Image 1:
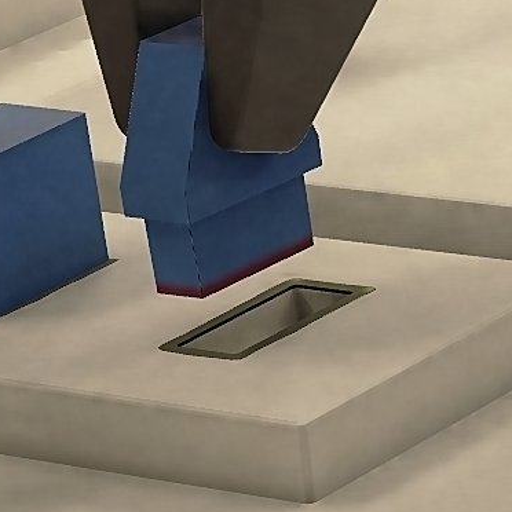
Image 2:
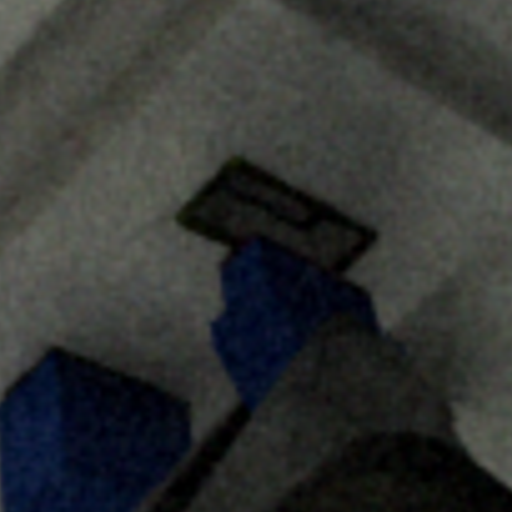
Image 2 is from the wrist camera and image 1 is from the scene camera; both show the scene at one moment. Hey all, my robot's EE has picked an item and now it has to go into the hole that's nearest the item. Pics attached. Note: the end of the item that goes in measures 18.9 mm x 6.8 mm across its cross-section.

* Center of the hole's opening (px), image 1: (265, 318)
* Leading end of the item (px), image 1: (235, 269)
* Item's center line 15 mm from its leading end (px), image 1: (215, 134)
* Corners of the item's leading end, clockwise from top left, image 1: (155, 294), (267, 240), (314, 245), (202, 300)
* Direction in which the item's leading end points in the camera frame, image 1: [0.13, 0.96, 0.24]
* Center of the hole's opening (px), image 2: (279, 227)
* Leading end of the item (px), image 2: (294, 277)
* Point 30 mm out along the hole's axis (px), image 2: (331, 424)
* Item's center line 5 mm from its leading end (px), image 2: (302, 309)
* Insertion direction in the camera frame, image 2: [-0.19, -0.67, 0.71]
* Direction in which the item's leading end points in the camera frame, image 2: [-0.18, -0.68, 0.71]
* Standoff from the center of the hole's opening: 0.6 cm
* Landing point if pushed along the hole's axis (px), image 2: (285, 241)
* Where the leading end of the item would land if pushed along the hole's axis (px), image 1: (242, 323)
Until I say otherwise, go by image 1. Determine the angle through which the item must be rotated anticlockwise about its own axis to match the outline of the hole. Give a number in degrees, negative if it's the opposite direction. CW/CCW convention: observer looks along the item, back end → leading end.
1
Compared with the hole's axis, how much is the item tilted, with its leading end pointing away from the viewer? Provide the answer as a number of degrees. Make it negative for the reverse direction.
-1
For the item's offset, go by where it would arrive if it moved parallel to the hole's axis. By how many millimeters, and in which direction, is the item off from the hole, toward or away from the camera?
1 mm toward the camera
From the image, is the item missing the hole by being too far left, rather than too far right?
Yes
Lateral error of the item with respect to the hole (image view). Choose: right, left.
Left
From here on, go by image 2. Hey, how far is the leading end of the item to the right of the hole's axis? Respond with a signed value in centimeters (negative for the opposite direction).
0.0
